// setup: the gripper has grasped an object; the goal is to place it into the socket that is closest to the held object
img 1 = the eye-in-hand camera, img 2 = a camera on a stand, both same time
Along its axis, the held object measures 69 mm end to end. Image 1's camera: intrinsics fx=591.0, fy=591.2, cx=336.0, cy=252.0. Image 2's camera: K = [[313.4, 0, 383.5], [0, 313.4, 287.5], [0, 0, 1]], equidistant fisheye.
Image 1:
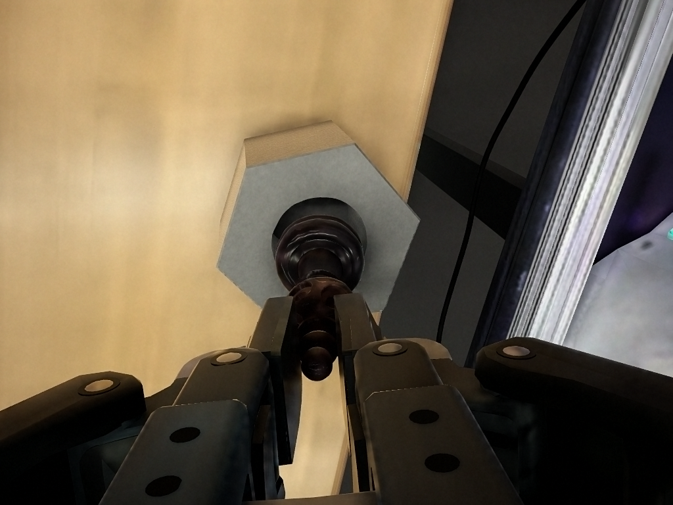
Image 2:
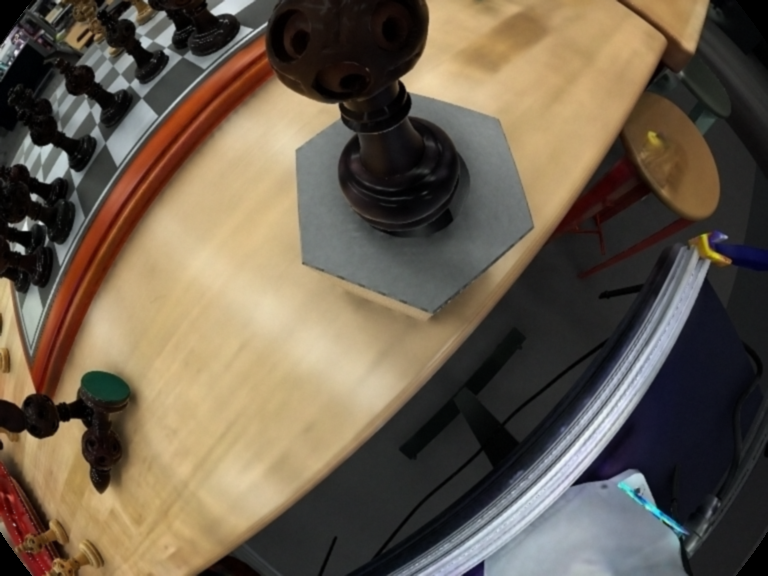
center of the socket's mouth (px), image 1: (319, 243)
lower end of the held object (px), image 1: (319, 254)
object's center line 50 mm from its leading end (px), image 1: (318, 329)
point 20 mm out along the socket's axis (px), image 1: (328, 266)
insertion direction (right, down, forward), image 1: [-0.15, -0.35, 0.92]
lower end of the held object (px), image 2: (401, 179)
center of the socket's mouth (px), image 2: (408, 179)
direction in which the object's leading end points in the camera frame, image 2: [0.22, 0.19, 0.96]
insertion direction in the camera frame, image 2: [0.09, 0.14, 0.99]
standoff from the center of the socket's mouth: 3.3 mm
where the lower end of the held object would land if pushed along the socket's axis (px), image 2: (402, 185)
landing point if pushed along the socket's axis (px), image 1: (318, 250)

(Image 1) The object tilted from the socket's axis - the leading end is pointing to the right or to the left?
right

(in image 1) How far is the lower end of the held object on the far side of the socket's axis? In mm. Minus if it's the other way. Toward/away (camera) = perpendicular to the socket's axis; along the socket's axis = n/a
2.1

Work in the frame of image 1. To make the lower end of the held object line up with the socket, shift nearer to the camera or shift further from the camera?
nearer

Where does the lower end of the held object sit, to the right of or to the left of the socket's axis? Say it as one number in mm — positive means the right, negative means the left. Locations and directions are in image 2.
-1.7

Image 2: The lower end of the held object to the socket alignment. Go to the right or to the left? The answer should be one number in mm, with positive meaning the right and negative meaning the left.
1.7

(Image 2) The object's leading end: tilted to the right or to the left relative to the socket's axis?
right

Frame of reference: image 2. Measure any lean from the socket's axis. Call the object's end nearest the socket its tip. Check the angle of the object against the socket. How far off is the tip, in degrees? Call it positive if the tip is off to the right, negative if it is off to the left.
+7°
